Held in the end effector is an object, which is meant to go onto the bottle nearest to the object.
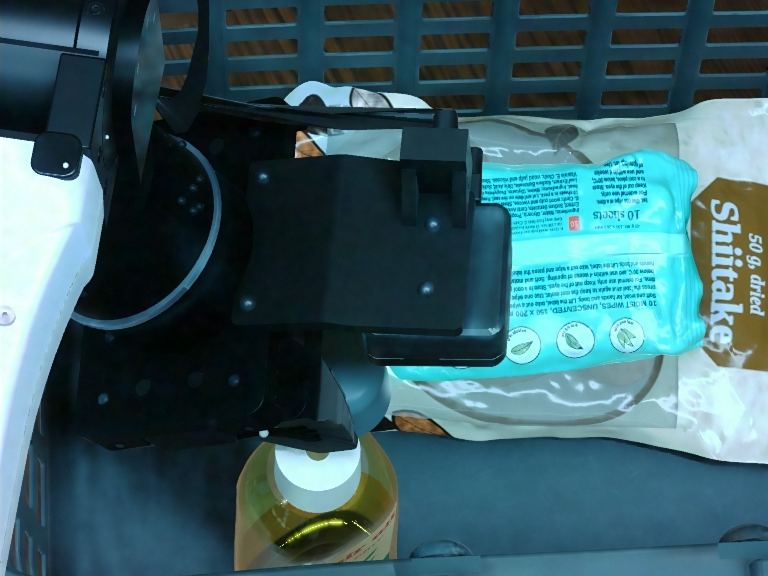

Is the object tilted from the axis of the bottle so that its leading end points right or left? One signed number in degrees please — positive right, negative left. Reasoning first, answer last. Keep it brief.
Leading end at (339, 392)
20 mm back along its center line: (332, 370)
If it were straight, that would be at (340, 371)
The difference has a component of 7.4 px left
At about 3.14 px/mm, that's 7.4 / 3.14 = 2.4 mm
Its back end leans asin(2.4 / 20) = 7° that way, so its leading end points right
Final answer: 7
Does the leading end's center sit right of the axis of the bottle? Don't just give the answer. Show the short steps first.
Leading end at (339, 392), bottle at (317, 448)
Gap along the axis ≈ 7.0 mm
Pushed straight on, it lands at (339, 399)
Its miss has a component of 20.3 px right
Scale that way ≈ 3.07 px/mm
Offset = 20.3 / 3.07 = 6.6 mm
Final answer: yes
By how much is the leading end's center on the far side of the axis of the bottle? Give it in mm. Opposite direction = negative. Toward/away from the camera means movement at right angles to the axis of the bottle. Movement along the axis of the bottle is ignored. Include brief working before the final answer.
Leading end at (339, 392), bottle at (317, 448)
Gap along the axis ≈ 7.0 mm
Pushed straight on, it lands at (339, 399)
Its miss has a component of 49.6 px farther from the camera
Scale that way ≈ 2.9 px/mm
Offset = 49.6 / 2.9 = 17.1 mm
Final answer: 17.1
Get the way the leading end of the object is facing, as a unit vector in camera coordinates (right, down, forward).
[0.09, 0.38, 0.92]
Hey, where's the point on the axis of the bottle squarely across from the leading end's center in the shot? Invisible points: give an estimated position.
(317, 441)
